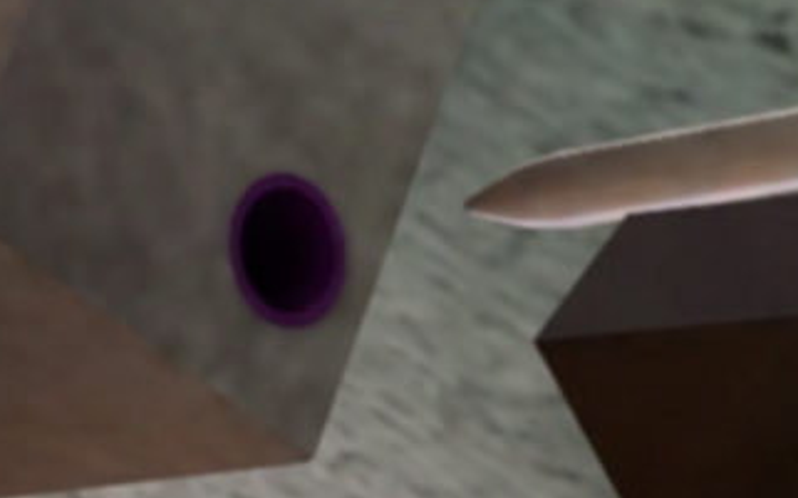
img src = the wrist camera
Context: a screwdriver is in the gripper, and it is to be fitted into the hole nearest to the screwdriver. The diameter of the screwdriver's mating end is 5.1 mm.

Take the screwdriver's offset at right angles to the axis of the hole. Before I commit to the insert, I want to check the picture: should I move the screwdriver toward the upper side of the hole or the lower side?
Move it toward the lower side in the picture.
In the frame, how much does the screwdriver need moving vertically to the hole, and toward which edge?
1 mm, toward the bottom edge
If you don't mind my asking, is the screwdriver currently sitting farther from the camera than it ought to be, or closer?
farther
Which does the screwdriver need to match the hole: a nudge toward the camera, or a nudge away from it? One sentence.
It needs a nudge toward the camera.
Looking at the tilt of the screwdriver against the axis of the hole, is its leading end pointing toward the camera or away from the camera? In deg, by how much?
toward, 1°
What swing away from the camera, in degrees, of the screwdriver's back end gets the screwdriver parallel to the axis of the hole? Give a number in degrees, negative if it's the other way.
-1
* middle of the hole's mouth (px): [288, 250]
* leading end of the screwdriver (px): [469, 206]
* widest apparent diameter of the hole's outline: 129 px
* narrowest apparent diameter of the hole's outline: 95 px
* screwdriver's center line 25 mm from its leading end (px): [768, 155]
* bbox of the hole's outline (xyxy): [239, 186, 335, 314]
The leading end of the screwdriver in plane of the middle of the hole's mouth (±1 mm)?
no
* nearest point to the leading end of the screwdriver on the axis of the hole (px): [420, 229]
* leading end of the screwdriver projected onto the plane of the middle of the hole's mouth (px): [338, 227]
